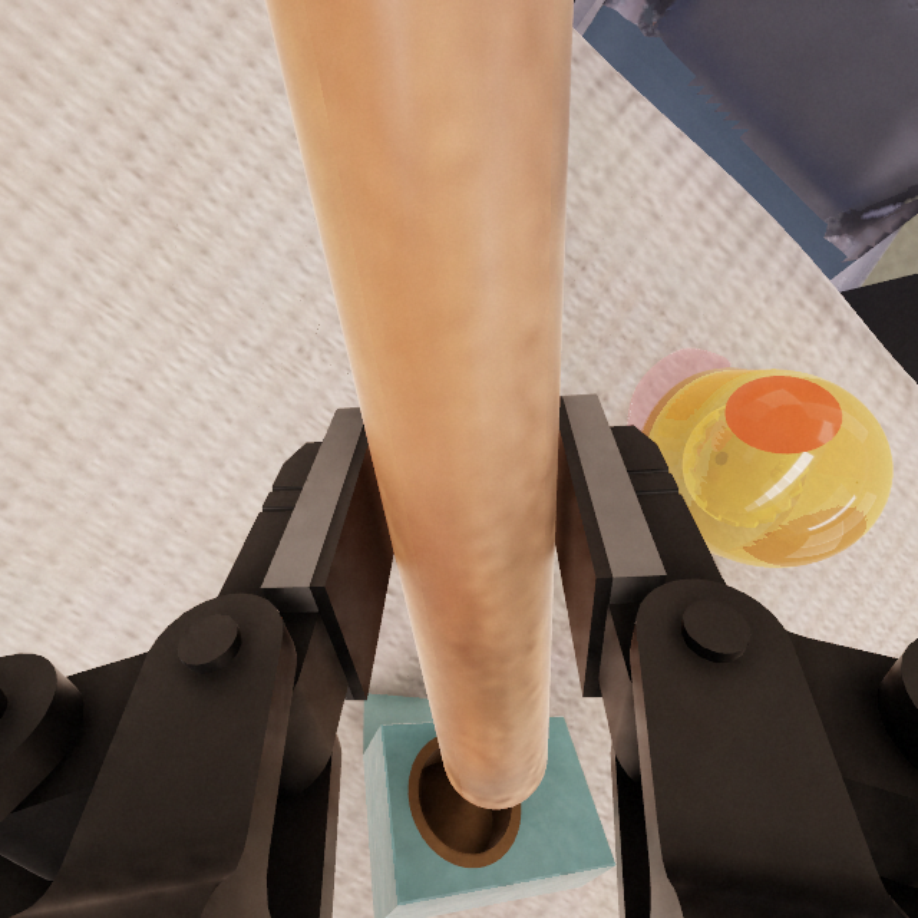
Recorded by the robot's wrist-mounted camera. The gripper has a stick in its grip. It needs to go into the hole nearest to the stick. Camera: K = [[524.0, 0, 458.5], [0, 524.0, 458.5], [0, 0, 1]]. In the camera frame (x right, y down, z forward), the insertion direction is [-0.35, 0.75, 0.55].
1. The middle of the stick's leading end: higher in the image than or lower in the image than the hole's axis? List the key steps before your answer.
Leading end at x=494, y=751, hole at x=466, y=794
Gap along the axis ≈ 19.7 mm
Pushed straight in, it lands at x=466, y=783
Its miss has a component of 10.4 px toward the top of the picture
Scale that way ≈ 4.06 px/mm
Offset = 10.4 / 4.06 = 2.6 mm
So: Higher
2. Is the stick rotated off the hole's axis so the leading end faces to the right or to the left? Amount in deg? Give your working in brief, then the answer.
Leading end at x=494, y=751
50 mm back along its center line: x=483, y=634
If it were straight, that would be at x=593, y=640
The difference has a component of 102.2 px to the left
At about 4.71 px/mm, that's 102.2 / 4.71 = 21.7 mm
Its tail end leans asin(21.7 / 50) = 26° that way, so its leading end points to the right
So: 26° right
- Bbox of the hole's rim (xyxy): [418, 742, 511, 854]
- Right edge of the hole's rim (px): x=511, y=801
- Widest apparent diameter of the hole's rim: 114 px
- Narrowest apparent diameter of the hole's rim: 90 px
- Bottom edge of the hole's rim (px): x=466, y=853
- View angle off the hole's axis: 30°
